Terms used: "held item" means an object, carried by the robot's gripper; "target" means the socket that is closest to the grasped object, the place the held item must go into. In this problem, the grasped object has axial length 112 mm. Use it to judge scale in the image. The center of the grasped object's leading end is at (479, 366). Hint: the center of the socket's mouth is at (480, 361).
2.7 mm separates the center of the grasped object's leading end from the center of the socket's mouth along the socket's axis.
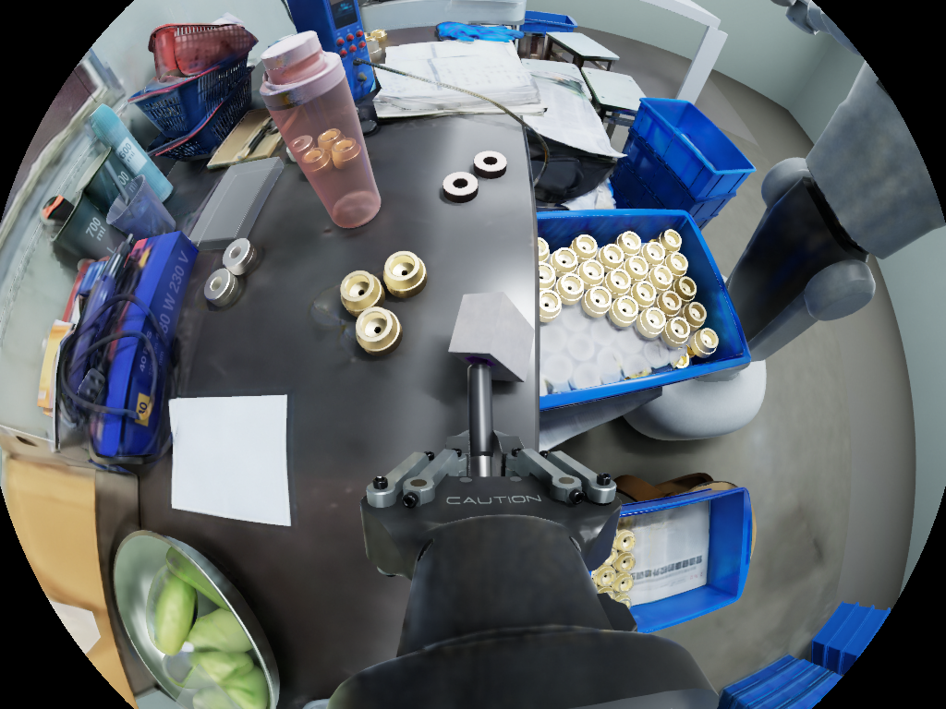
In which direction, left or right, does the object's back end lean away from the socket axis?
right
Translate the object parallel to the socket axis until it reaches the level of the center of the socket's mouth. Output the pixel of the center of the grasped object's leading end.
(480, 362)
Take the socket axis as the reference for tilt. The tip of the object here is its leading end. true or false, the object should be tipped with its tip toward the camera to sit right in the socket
true
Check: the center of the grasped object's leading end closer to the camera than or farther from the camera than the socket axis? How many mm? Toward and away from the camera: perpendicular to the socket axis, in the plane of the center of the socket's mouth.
Unclear from this view: probably between 0.0 mm and 12.0 mm farther. A closer look or another angle would help.
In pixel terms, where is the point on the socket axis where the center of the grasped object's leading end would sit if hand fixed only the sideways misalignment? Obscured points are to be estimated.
(479, 365)
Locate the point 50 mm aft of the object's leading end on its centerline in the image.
(480, 434)
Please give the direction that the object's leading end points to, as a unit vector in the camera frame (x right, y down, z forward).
[-0.01, -0.90, 0.44]
